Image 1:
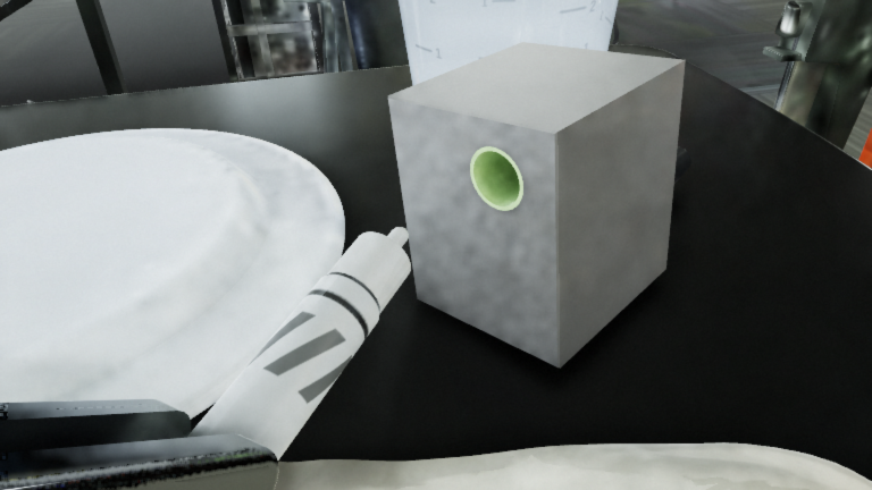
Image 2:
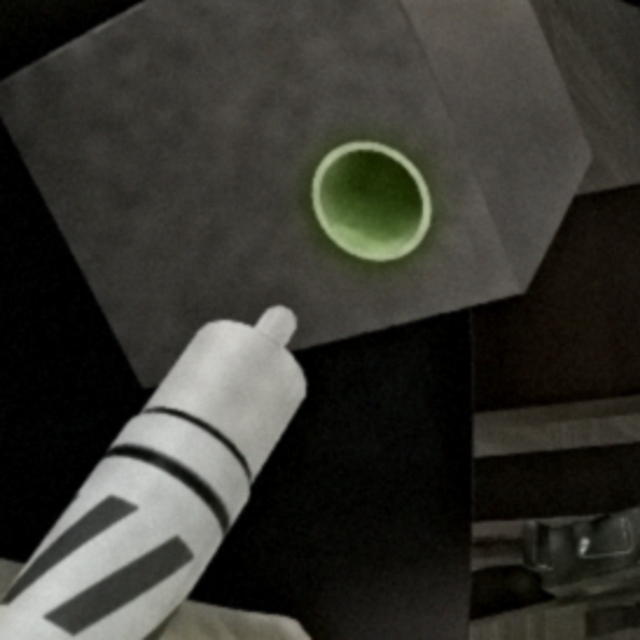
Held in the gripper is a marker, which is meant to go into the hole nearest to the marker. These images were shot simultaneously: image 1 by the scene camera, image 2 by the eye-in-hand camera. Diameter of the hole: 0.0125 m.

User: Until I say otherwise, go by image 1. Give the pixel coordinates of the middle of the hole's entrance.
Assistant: (495, 179)
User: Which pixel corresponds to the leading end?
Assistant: (404, 229)
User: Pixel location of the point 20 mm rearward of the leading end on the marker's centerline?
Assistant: (344, 306)
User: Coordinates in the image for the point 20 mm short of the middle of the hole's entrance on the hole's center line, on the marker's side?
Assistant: (429, 217)
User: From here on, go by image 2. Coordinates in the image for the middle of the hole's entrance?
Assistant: (370, 202)
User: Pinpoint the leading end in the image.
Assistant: (286, 311)
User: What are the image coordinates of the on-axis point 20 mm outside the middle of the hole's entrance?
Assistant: (302, 271)
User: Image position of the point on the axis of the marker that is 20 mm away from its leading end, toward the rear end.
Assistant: (179, 474)
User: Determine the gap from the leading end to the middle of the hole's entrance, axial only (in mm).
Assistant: 28
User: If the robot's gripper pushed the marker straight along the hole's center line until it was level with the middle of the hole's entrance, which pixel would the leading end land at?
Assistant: (384, 207)
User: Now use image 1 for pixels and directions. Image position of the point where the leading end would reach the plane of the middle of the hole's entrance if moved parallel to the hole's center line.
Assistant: (499, 174)
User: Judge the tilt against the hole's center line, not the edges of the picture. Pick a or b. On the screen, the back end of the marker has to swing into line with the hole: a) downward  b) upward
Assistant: b
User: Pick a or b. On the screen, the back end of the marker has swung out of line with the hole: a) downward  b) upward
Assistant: a
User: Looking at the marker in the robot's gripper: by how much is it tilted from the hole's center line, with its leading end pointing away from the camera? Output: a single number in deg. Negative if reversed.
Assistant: 5.6
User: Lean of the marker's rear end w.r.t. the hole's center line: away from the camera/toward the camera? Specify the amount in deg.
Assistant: 5.6 deg toward
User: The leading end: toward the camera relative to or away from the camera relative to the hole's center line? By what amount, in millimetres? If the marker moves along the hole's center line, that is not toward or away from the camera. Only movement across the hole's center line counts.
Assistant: 2 mm toward
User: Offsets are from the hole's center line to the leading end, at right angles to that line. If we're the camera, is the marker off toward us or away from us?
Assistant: toward us
